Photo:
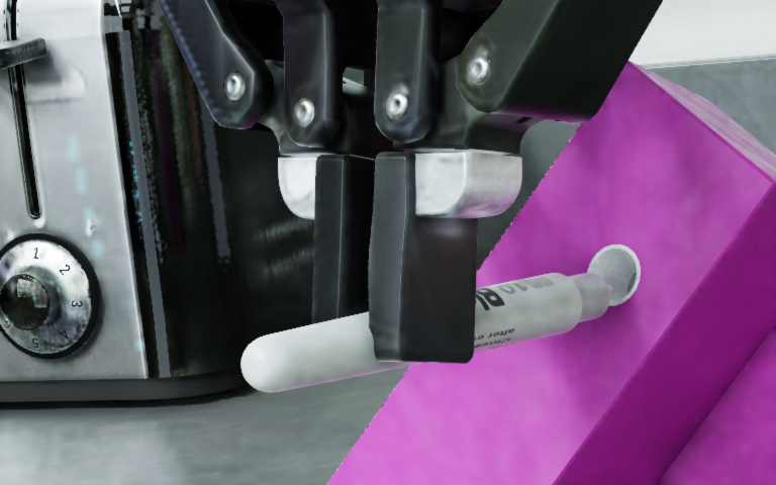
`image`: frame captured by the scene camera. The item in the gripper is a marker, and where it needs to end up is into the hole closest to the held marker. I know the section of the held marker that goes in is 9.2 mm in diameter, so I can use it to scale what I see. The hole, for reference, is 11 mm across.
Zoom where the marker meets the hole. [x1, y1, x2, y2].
[510, 200, 710, 400]
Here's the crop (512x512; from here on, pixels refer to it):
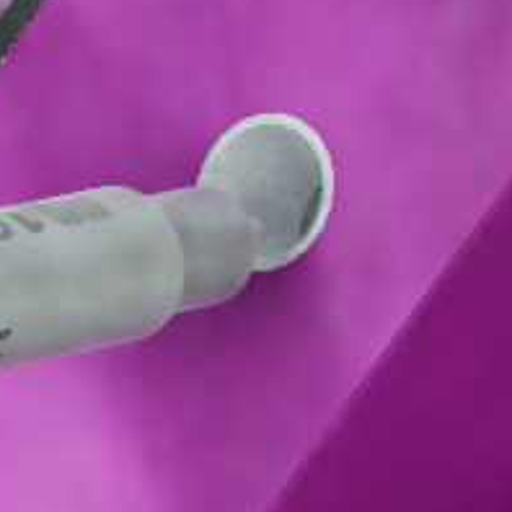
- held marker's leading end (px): (259, 234)
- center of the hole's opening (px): (263, 192)
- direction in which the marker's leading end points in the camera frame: [0.66, -0.11, 0.74]
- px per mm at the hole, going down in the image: 12.6
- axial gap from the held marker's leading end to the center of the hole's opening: 0.0022 m
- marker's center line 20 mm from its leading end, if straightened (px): (120, 185)
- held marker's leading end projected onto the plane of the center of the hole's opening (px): (274, 239)
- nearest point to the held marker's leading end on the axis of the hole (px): (249, 186)

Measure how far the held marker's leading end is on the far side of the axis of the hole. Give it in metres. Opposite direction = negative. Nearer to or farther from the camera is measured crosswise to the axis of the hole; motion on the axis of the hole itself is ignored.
-0.0024

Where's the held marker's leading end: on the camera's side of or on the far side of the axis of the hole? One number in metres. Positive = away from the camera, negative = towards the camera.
-0.0024

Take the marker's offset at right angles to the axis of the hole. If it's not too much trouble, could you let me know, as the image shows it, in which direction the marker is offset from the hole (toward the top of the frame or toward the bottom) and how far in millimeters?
Toward the bottom of the frame, 3.2 mm

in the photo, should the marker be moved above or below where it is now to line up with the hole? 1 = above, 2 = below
1

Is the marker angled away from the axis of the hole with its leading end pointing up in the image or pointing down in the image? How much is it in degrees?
18° up

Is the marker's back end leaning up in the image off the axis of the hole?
no
